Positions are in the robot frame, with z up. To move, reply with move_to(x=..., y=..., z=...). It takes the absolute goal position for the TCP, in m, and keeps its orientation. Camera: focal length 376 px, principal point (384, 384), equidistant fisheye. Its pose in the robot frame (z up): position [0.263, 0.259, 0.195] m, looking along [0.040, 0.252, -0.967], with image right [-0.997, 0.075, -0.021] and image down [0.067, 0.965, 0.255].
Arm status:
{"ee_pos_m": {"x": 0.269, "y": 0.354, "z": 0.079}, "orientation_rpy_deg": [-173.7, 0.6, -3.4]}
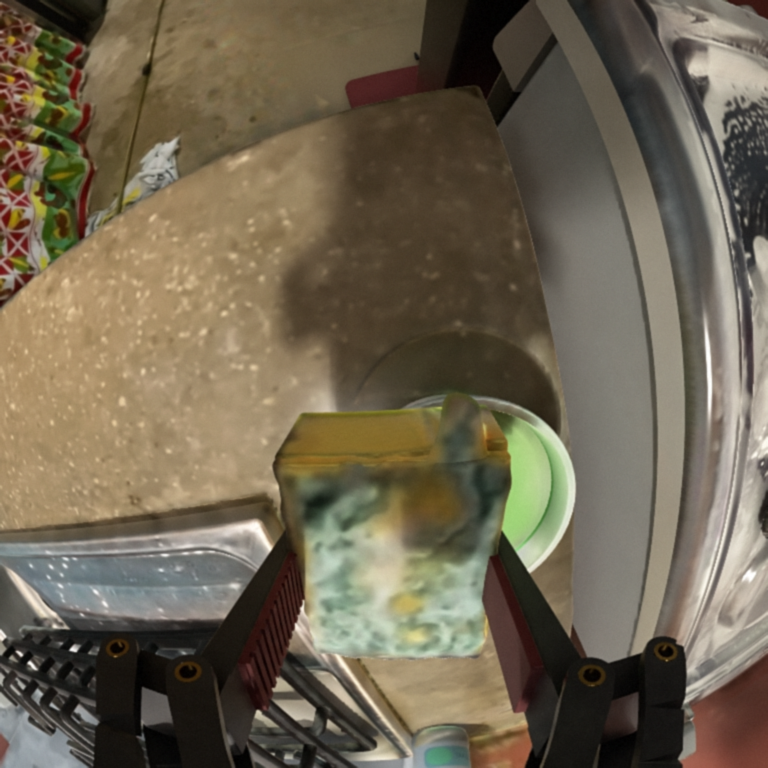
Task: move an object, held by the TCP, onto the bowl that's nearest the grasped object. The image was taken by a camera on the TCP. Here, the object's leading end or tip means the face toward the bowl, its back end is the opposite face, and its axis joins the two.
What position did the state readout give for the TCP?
{"x": 0.269, "y": 0.354, "z": 0.079}
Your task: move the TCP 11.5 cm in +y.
move_to(x=0.269, y=0.469, z=0.079)
